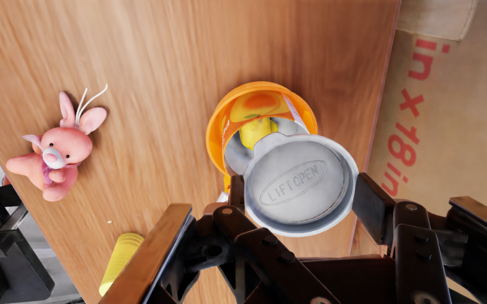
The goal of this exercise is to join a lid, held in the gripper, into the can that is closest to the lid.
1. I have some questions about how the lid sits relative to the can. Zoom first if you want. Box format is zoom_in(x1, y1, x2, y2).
zoom_in(180, 40, 380, 240)
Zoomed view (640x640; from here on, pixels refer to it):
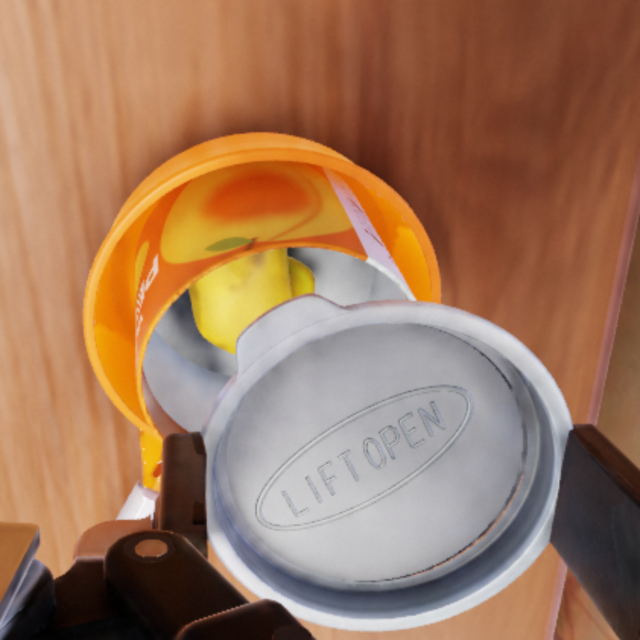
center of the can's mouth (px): [284, 375]
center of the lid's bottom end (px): [374, 456]
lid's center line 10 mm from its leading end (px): [384, 484]
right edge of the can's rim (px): [424, 331]
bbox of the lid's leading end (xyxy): [210, 302, 539, 588]
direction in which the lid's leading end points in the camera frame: [-0.01, -0.40, 0.92]
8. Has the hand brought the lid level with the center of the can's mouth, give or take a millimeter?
no
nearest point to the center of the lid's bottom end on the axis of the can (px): [312, 477]
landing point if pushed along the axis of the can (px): [337, 356]
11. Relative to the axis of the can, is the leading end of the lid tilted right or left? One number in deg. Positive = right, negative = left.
1
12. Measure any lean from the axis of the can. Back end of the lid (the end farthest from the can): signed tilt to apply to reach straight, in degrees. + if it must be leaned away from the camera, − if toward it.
9°
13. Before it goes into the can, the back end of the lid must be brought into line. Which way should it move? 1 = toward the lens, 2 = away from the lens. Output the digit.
2
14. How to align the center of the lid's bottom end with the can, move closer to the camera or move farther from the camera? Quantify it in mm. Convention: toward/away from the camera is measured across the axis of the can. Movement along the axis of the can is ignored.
farther, 0.7 mm
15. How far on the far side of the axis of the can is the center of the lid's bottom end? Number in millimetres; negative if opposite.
-0.7
